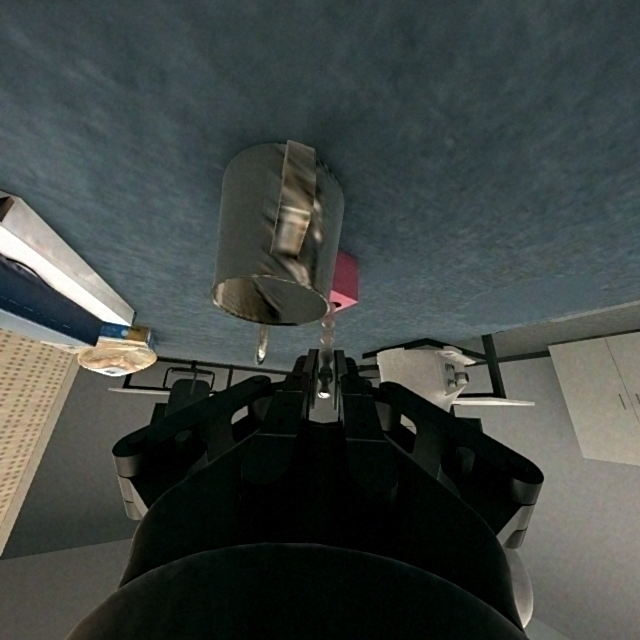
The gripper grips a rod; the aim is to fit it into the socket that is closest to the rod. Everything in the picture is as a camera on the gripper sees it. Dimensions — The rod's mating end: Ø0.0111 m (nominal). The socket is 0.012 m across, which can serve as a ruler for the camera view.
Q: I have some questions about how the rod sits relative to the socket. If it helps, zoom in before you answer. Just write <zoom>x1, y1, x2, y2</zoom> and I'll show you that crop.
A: <zoom>280, 260, 380, 360</zoom>
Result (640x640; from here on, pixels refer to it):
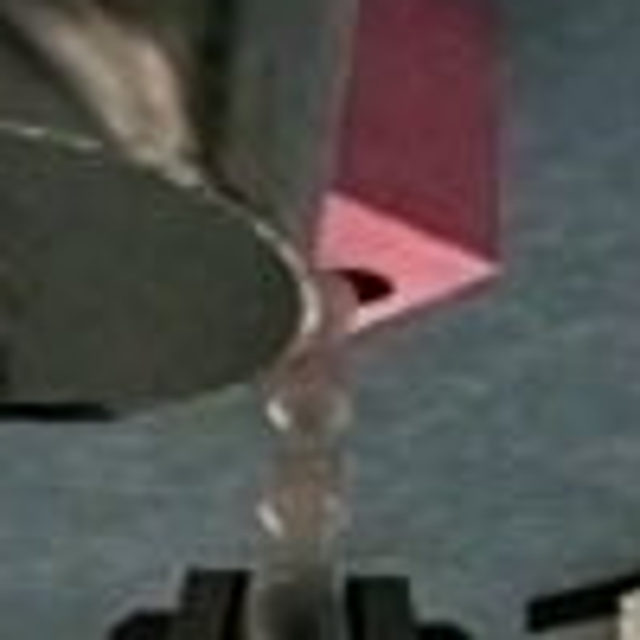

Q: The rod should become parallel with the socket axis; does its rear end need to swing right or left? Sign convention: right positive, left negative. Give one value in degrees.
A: 1

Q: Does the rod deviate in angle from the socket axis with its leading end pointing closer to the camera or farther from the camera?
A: Farther

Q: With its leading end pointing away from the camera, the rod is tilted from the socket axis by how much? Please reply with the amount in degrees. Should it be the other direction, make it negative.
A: 19
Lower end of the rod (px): (317, 293)
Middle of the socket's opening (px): (348, 288)
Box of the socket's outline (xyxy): [305, 269, 391, 305]
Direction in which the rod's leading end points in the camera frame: [0.07, -0.77, 0.64]
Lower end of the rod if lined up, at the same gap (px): (348, 301)
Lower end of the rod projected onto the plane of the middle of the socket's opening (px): (317, 279)
